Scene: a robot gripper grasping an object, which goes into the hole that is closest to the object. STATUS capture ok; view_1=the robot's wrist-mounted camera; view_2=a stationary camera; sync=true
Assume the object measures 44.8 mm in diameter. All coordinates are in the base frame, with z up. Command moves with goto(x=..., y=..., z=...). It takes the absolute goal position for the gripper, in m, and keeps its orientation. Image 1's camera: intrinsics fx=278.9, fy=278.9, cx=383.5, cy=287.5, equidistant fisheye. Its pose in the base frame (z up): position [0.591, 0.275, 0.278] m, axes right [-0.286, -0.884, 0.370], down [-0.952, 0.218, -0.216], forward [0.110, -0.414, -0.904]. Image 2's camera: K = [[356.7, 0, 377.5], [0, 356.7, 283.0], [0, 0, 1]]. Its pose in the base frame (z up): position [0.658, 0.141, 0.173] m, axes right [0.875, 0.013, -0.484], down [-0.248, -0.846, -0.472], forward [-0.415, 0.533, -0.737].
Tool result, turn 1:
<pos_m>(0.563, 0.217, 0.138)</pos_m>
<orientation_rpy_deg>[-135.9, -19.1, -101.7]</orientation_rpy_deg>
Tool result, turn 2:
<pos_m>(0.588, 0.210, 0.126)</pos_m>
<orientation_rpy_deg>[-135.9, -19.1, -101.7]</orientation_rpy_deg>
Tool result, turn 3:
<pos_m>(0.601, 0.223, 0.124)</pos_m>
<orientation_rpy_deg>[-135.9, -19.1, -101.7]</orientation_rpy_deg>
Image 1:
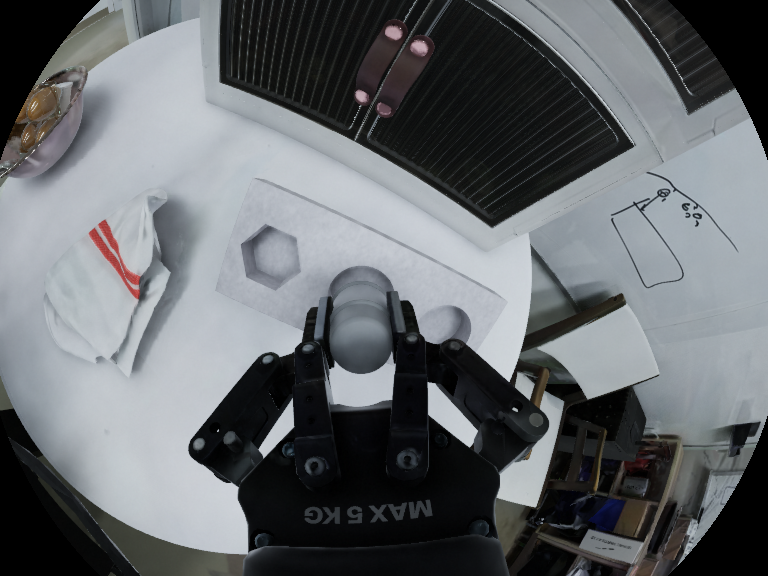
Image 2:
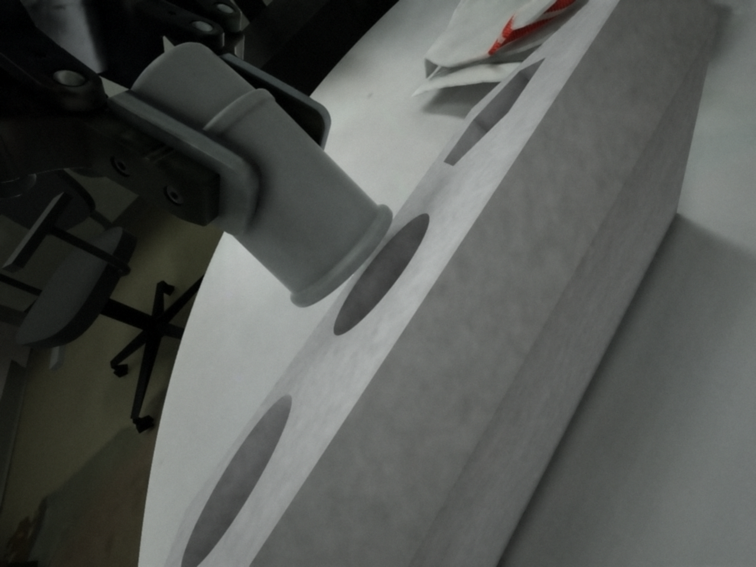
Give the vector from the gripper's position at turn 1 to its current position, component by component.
(0.038, 0.006, -0.014)

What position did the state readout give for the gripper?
(0.601, 0.223, 0.124)

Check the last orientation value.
[-135.9, -19.1, -101.7]
